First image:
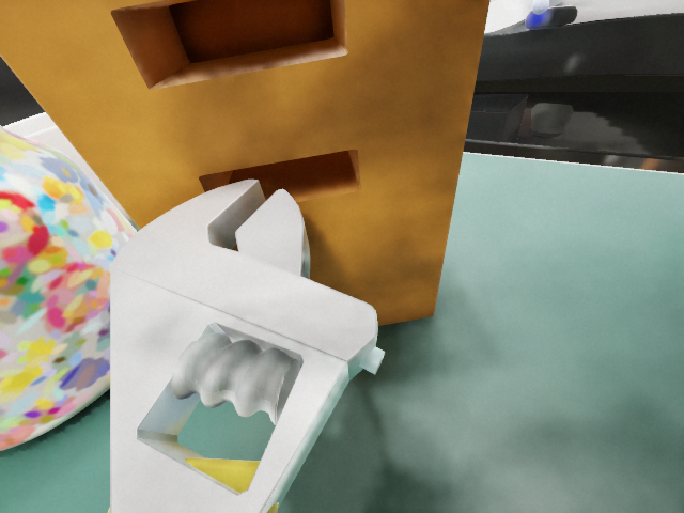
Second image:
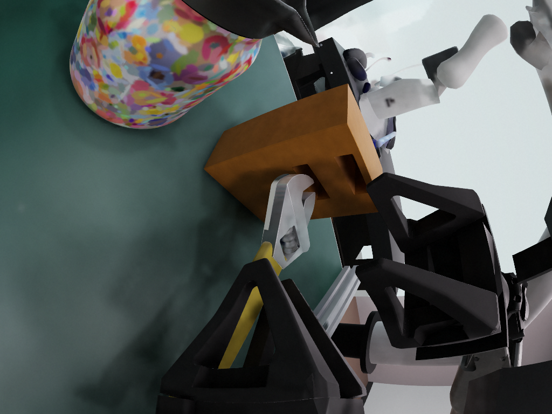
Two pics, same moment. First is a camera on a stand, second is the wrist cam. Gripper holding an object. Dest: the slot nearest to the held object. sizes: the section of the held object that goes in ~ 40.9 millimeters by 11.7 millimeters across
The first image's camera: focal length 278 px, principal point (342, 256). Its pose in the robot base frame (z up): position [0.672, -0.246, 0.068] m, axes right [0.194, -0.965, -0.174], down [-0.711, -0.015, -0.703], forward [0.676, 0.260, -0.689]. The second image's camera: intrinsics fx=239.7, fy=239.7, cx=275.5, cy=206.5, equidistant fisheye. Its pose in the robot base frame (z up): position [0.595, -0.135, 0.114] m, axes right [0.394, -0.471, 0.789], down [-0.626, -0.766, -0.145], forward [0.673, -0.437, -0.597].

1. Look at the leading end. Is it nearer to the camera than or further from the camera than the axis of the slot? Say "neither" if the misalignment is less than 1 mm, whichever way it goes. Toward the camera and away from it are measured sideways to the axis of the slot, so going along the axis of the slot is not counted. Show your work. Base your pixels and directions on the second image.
The second image: leading end at (307, 179), slot at (312, 183)
The first image: leading end at (253, 193), slot at (283, 184)
Let g be the gap along the axis, d the offset away from the second image's camera, and s the offset to the right in the second image
s ≈ -4.2 mm
In the second image it looks -2.3 mm out along the axis: 0.79 g + 0.61 d + 0.01 s = -2.3
In the first image it looks -7.5 mm across the axis (right is positive): 0.97 d + 0.24 s = -7.5
Solving: g = 2.3 mm, d = -6.7 mm
So: Nearer

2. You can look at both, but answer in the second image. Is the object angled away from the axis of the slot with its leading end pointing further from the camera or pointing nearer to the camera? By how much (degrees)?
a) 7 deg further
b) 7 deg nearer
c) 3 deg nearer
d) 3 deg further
d

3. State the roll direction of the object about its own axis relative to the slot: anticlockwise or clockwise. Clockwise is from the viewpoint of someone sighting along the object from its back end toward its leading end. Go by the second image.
Clockwise

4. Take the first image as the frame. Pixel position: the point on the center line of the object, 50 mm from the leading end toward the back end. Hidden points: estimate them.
(180, 409)

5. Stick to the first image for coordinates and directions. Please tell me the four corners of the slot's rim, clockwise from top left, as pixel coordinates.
(195, 176), (357, 148), (361, 190), (217, 216)

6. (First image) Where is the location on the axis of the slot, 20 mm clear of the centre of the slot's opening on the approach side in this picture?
(280, 229)

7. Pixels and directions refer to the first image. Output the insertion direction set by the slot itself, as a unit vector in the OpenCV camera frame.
[-0.12, -0.68, 0.72]

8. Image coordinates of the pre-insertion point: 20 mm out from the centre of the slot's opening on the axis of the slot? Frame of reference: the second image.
(308, 206)

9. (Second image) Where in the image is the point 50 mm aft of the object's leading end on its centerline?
(276, 236)

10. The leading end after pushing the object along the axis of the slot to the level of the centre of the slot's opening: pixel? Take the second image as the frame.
(307, 176)

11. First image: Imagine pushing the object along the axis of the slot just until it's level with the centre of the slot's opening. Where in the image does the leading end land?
(254, 189)
